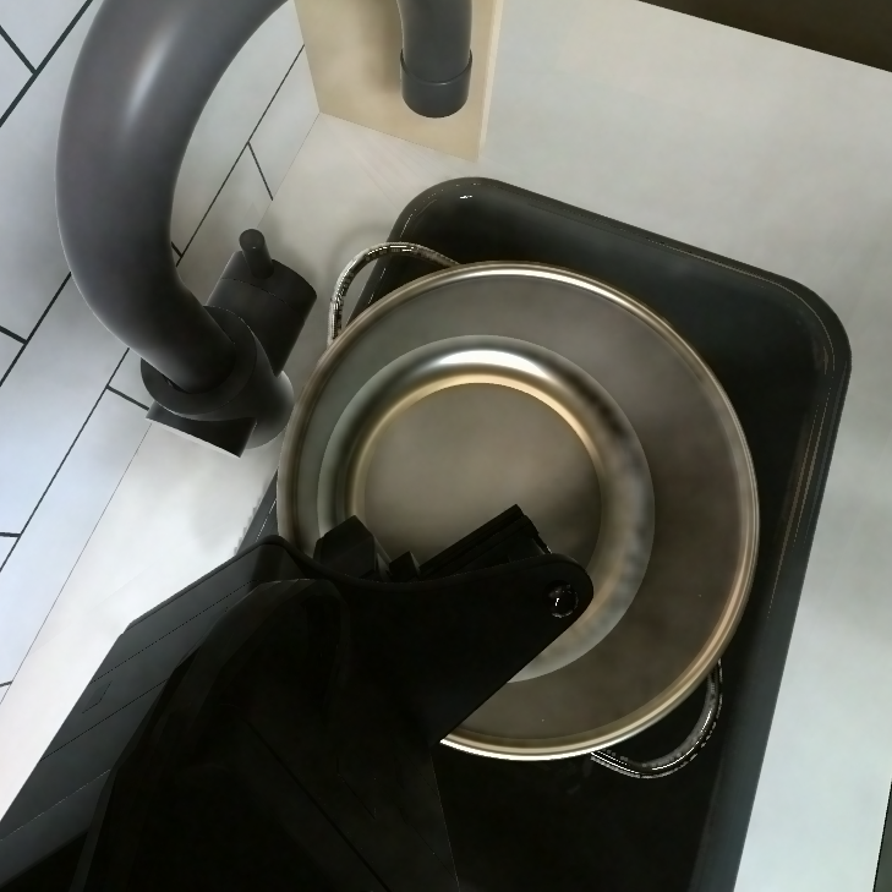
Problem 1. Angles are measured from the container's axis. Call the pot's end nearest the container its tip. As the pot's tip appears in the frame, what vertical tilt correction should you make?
Tip tilted down
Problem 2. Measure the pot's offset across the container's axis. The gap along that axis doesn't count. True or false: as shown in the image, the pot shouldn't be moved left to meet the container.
True
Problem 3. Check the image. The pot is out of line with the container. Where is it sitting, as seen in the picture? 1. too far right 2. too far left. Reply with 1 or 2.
2
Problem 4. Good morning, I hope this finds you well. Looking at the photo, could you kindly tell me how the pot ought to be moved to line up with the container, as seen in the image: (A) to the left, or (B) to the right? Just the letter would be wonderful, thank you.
B
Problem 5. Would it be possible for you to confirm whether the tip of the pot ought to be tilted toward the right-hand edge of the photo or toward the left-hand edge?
It ought to be tilted toward the right-hand edge.
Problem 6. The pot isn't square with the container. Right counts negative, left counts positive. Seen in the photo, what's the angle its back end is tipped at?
-7°
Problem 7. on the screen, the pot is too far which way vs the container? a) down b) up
b
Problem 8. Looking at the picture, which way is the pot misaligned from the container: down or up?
Up
